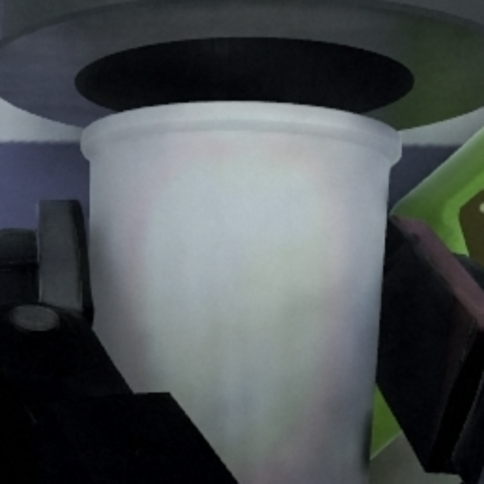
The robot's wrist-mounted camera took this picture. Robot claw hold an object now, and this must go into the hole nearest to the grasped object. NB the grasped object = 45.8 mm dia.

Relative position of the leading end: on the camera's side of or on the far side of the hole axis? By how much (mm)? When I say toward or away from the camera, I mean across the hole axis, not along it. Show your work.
Leading end at [236, 140], hole at [238, 88]
Gap along the axis ≈ 5.8 mm
Pushed straight in, it lands at [238, 102]
Its miss has a component of 14.2 px away from the camera
Scale that way ≈ 1.79 px/mm
Offset = 14.2 / 1.79 = 7.9 mm
Answer: Far side, 7.9 mm

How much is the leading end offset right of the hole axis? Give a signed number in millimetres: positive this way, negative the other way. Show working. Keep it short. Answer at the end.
Leading end at [236, 140], hole at [238, 88]
Gap along the axis ≈ 5.8 mm
Pushed straight in, it lands at [238, 102]
Its miss has a component of 0.2 px left
Scale that way ≈ 7.08 px/mm
Offset = 0.2 / 7.08 = 0.0 mm
Answer: 0.0

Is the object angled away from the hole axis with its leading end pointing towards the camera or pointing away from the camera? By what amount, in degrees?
0 degrees

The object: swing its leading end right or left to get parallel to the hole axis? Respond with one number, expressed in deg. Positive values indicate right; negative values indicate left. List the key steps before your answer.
Leading end at [236, 140]
30 mm back along its center line: [228, 344]
If it were straight, that would be at [230, 344]
The difference has a component of 1.3 px left
At about 7.06 px/mm, that's 1.3 / 7.06 = 0.2 mm
Its rear end leans asin(0.2 / 30) = 0° that way
Answer: 0
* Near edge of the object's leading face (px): [238, 100]
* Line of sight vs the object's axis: 77 degrees
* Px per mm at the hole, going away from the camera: 1.9
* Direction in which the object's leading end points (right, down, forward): [0.06, -0.99, 0.11]
